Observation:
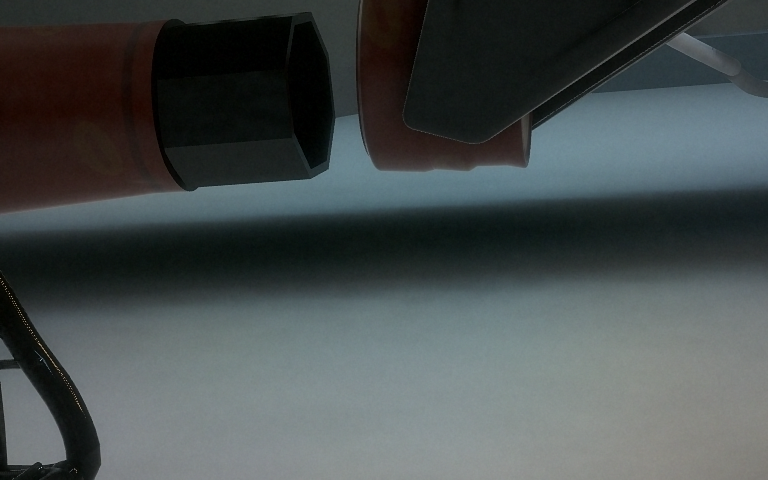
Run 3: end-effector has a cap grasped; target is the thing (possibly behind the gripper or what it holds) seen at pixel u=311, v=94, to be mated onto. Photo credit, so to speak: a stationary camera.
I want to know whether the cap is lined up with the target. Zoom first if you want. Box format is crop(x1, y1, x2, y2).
crop(180, 0, 510, 330)
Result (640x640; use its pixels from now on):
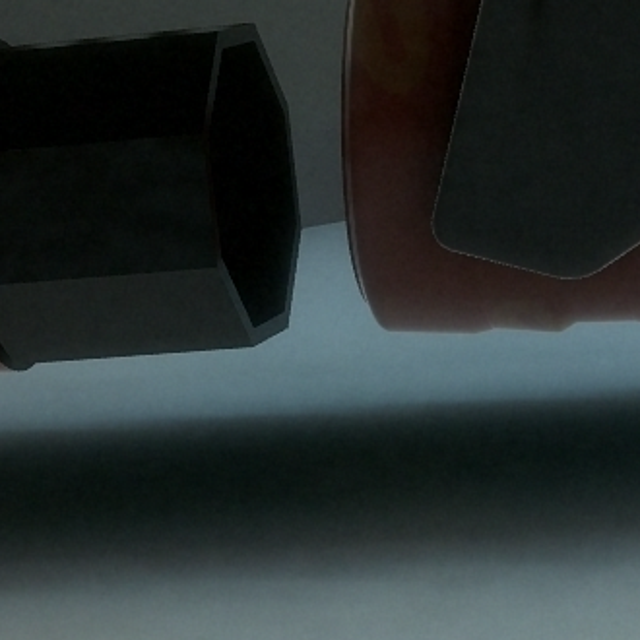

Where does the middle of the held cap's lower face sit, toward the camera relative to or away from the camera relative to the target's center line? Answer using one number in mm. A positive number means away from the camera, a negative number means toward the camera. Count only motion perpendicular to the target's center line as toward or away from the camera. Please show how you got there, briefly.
Leading end at [365, 133], target at [254, 182]
Gap along the axis ≈ 9.1 mm
Pushed straight on, it lands at [256, 142]
Its miss has a component of 5.9 px away from the camera
Scale that way ≈ 3.5 px/mm
Offset = 5.9 / 3.5 = 1.7 mm
Answer: 1.7

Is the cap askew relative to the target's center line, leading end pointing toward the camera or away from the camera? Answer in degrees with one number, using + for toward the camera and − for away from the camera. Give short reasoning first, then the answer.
If it were straight, the cap would be seen about 75° from end-on
It's seen about 82° from end-on
Its rear end leans 82 - 75 = 7° away from the camera, so its leading end points toward the camera
Answer: 7
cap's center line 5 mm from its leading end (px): [427, 132]
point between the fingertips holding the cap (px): [539, 269]
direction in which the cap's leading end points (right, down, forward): [-0.99, 0.00, 0.13]
